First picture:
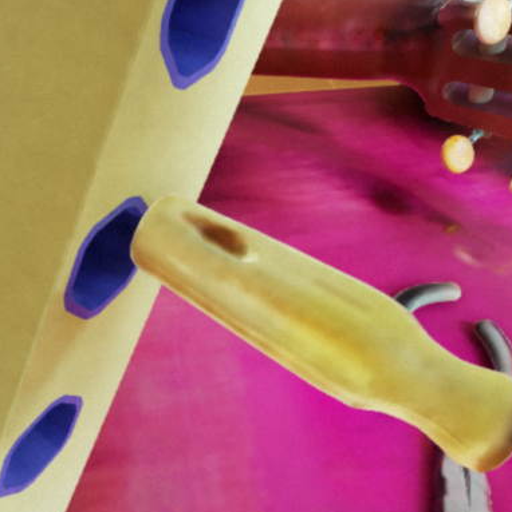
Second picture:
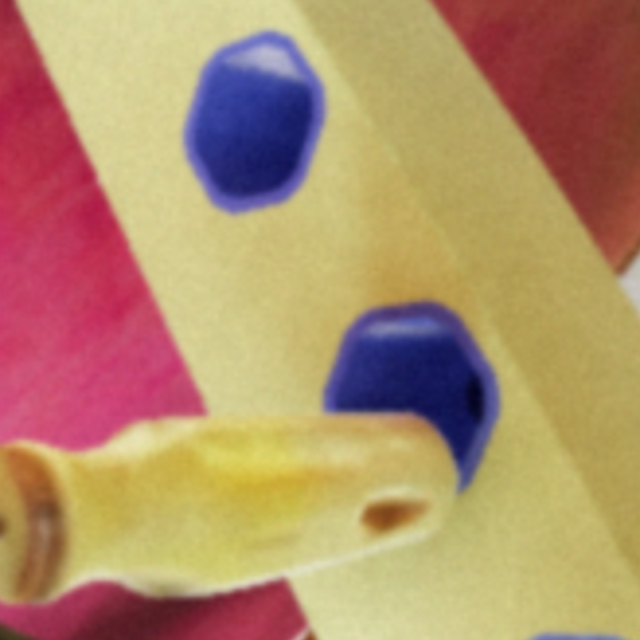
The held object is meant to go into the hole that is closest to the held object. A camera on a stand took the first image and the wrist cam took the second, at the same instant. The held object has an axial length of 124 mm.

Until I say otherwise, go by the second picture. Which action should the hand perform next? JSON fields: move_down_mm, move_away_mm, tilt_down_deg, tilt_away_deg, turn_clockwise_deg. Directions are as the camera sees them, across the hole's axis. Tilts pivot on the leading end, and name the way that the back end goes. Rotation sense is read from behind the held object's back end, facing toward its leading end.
{"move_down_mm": -9.9, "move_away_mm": 2.1, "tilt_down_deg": 1, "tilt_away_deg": -2, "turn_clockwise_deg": 0}
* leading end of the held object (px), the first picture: (152, 228)
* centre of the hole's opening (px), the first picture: (112, 260)
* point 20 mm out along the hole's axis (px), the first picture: (191, 307)
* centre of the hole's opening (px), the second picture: (406, 403)
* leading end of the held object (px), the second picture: (409, 475)
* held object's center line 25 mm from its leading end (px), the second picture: (289, 492)
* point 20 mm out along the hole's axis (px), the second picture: (321, 411)
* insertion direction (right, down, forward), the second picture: [0.69, 0.03, 0.72]
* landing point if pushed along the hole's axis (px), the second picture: (428, 472)
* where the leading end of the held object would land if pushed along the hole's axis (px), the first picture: (133, 217)
